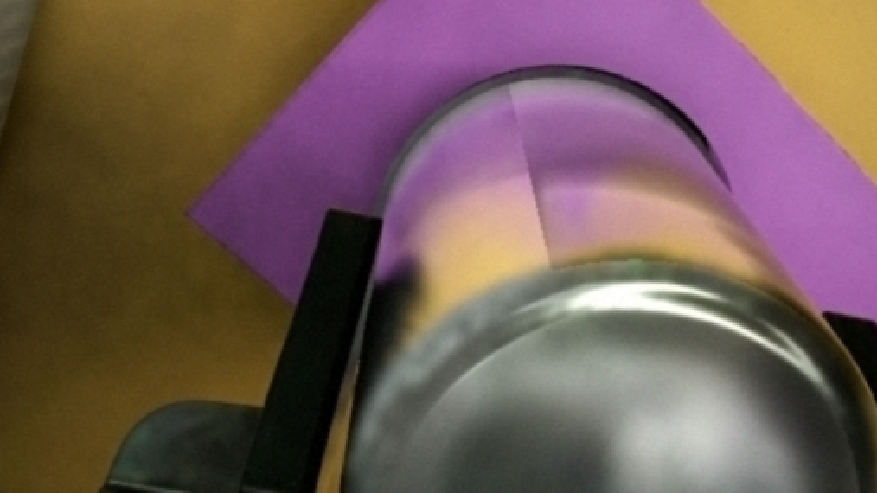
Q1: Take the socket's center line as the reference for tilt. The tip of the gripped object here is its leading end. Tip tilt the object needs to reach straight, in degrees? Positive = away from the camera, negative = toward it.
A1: -7°

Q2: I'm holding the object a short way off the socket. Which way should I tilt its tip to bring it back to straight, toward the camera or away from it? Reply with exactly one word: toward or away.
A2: toward

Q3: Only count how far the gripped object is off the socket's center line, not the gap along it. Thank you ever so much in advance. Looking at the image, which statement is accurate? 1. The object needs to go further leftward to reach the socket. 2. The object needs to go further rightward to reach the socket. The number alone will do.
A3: 2

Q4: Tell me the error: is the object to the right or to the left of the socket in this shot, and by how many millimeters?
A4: To the left, 1 millimeter

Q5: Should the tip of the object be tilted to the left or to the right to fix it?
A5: The tip should be tilted to the right.
